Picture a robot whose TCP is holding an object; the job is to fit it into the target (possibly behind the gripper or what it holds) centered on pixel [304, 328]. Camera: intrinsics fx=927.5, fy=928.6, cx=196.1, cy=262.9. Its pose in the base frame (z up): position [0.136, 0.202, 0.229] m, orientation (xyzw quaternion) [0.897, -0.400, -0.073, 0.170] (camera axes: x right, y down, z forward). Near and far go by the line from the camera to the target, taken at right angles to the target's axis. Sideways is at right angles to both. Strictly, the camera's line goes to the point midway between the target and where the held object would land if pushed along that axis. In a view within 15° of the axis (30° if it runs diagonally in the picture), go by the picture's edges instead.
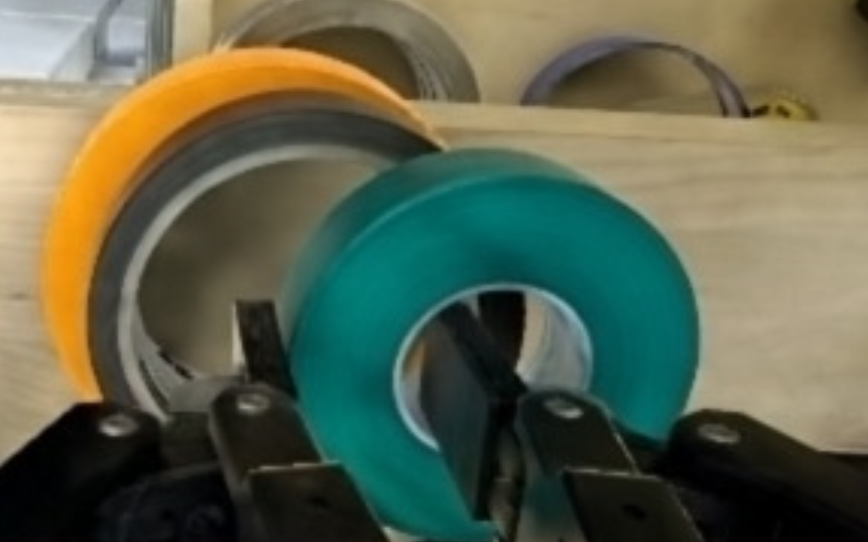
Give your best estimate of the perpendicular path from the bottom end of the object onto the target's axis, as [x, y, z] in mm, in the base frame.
[-25.0, 16.1, 0.0]
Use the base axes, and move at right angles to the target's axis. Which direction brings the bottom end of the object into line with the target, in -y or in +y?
+y
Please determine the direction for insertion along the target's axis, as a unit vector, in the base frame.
[0.00, 0.00, -1.00]
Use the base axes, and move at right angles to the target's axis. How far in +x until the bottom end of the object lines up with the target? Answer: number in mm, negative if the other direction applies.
-25.0
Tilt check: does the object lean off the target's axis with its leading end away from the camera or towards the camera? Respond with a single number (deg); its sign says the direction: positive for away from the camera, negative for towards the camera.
0
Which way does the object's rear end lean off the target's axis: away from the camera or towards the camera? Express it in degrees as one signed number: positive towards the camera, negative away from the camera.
0
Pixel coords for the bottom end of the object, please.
(461, 327)
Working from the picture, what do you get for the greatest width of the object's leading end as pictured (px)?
380 px
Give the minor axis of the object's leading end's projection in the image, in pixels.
328 px
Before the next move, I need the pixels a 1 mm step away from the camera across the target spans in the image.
4.2
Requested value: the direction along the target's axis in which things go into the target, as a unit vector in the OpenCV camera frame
[-0.01, -0.36, 0.93]
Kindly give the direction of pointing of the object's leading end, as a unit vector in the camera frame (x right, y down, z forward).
[-0.01, -0.36, 0.93]
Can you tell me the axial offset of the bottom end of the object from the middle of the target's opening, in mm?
15.9 mm
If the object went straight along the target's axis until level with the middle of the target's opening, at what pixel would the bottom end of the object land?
(440, 295)
